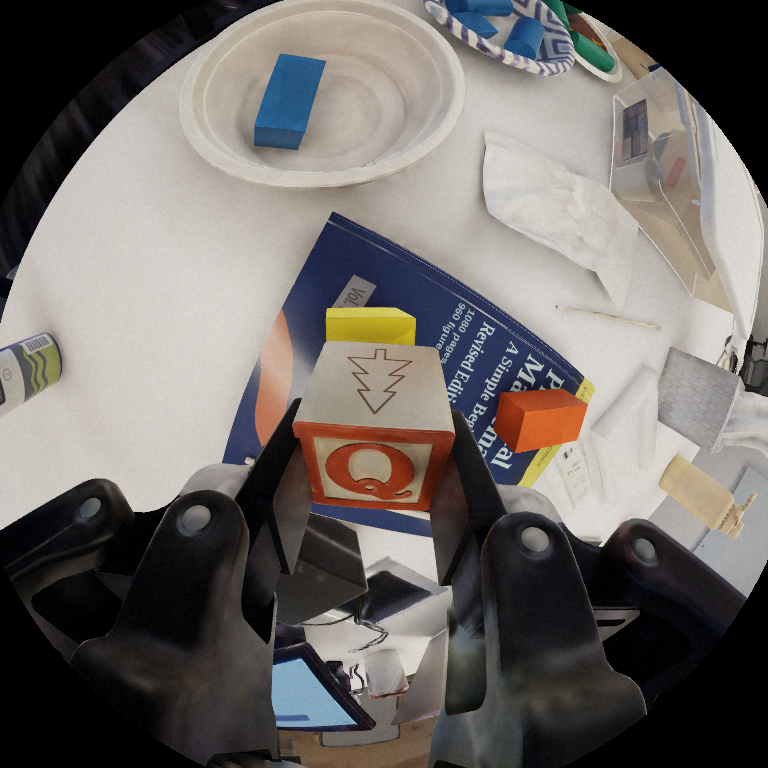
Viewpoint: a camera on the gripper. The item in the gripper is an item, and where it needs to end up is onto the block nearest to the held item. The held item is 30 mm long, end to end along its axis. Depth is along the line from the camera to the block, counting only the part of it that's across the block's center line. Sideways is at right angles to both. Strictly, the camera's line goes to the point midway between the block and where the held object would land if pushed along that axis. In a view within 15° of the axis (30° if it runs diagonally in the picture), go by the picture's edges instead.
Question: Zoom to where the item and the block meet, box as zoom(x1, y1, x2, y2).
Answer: zoom(230, 270, 460, 500)
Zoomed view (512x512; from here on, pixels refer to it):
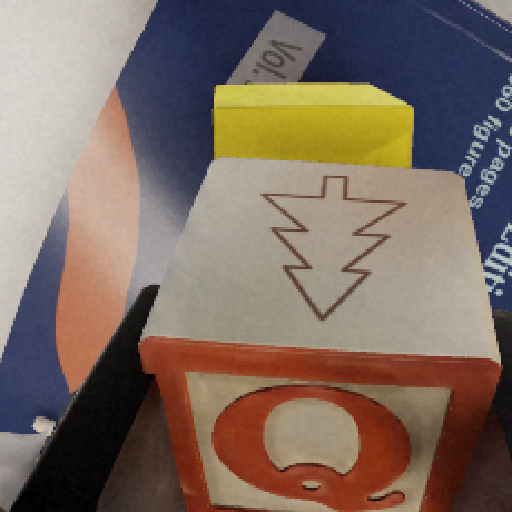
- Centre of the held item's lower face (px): (331, 261)
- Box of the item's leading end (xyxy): [210, 152, 465, 350]
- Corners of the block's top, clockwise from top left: (211, 107), (416, 105), (404, 295), (219, 305)
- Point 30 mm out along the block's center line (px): (355, 289)
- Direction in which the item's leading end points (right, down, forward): [0.04, -0.60, 0.80]
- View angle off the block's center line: 19 degrees
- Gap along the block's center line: 15.8 mm
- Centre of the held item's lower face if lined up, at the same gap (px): (333, 243)
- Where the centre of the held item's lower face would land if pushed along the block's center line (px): (314, 223)
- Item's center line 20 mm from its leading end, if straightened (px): (365, 335)
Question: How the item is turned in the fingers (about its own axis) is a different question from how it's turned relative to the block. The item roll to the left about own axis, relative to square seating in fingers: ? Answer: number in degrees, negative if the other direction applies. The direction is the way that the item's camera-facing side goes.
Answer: 1
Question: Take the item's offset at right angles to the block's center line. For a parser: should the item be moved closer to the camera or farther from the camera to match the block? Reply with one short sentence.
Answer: It should be moved closer to the camera.
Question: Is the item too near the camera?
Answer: No
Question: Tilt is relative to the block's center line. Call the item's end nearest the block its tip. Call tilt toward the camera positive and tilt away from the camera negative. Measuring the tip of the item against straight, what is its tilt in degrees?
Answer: +10°
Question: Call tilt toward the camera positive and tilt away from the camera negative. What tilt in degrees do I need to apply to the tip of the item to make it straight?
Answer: -10°
